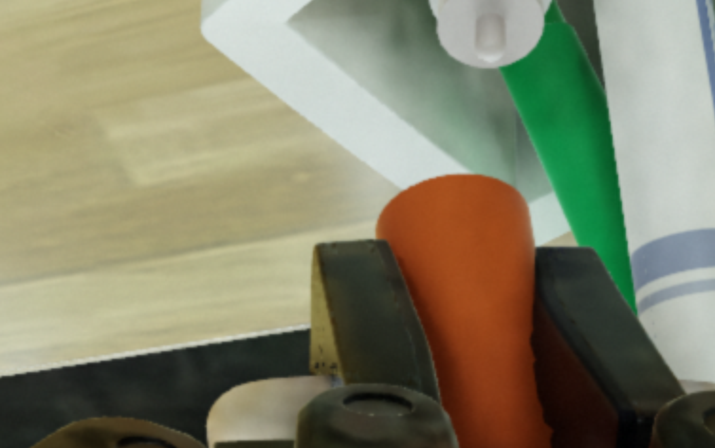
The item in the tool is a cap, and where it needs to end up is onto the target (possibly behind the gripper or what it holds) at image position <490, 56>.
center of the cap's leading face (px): (451, 223)
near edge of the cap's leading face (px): (449, 172)
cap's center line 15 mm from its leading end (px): (467, 340)
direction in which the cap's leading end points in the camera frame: [0.00, -0.84, 0.55]
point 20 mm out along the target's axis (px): (497, 192)
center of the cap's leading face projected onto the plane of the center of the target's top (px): (446, 46)
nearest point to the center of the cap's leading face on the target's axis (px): (499, 232)
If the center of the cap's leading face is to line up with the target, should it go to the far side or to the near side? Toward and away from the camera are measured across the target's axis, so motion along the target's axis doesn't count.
far side
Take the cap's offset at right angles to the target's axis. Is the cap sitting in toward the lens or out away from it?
in
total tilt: 5°
